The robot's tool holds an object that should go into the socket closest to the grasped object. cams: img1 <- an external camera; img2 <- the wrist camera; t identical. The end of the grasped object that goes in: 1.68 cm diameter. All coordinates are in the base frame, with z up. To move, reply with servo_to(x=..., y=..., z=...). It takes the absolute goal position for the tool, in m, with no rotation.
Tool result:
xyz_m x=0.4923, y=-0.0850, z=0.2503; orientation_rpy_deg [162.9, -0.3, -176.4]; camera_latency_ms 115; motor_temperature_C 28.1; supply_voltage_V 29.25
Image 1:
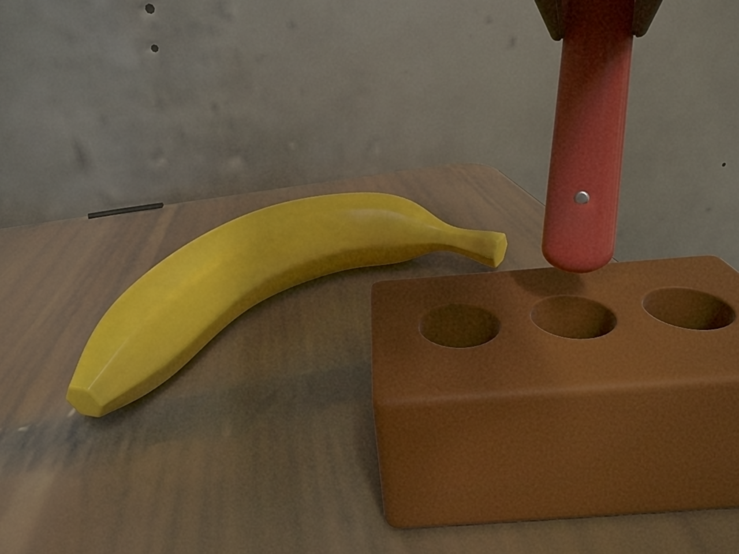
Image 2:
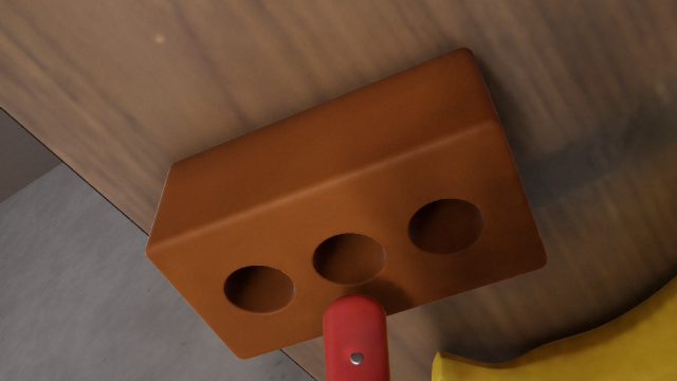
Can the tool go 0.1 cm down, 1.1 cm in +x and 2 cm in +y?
servo_to(x=0.5033, y=-0.0650, z=0.2493)

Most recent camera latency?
115 ms

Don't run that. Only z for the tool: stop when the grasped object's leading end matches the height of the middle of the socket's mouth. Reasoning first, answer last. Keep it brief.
Now at x=0.4923, y=-0.0850, z=0.2503
Move by x=0.0000, y=0.0000, z=-0.0097
x: 0.4923 + 0.0000 = 0.4923
y: -0.0850 + 0.0000 = -0.0850
z: 0.2503 - 0.0097 = 0.2406
Final answer: servo_to(x=0.4923, y=-0.0850, z=0.2406)
